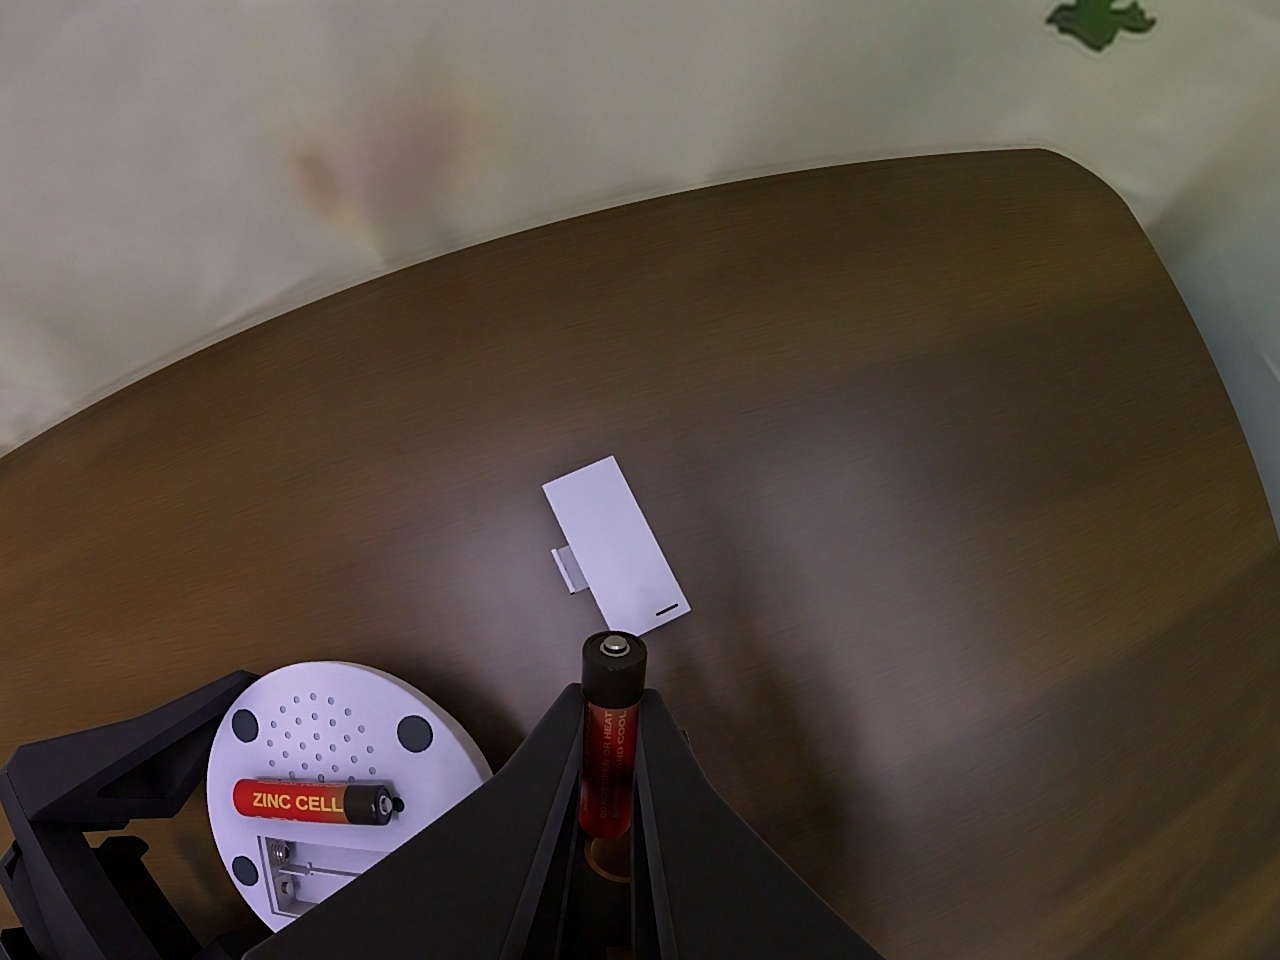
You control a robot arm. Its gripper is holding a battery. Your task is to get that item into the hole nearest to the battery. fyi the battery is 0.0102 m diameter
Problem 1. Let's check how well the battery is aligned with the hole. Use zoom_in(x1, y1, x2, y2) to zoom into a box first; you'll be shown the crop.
zoom_in(450, 590, 750, 890)
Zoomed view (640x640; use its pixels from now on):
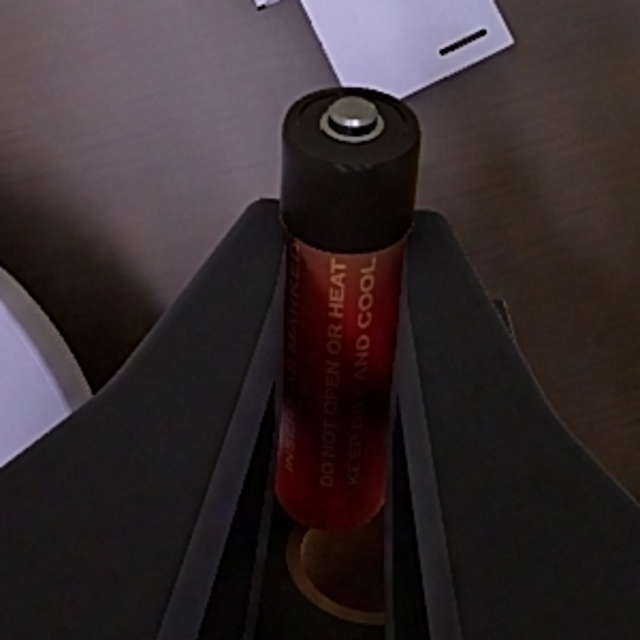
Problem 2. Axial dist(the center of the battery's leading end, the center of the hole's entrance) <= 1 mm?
yes
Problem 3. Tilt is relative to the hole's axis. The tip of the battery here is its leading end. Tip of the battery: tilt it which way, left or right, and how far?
6° to the left
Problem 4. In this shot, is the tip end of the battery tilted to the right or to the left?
It's tilted to the right.
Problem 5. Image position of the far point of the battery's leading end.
[341, 452]
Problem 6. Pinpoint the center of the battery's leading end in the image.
[330, 491]
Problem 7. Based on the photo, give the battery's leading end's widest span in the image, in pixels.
112 px
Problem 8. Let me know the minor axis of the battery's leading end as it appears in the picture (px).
83 px
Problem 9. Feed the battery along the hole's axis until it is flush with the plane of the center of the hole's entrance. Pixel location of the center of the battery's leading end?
[329, 496]
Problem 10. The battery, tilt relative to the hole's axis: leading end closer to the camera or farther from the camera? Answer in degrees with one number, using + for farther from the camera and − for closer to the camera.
2
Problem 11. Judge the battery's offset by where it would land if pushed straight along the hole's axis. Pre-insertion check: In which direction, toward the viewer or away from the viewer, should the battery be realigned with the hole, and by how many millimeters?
Toward the viewer, 6.4 mm
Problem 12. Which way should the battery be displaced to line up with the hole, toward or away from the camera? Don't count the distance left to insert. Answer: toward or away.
toward
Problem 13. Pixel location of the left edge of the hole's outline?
[301, 543]
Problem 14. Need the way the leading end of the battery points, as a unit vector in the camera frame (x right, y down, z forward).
[-0.07, 0.94, 0.35]
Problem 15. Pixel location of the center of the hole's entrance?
[368, 558]
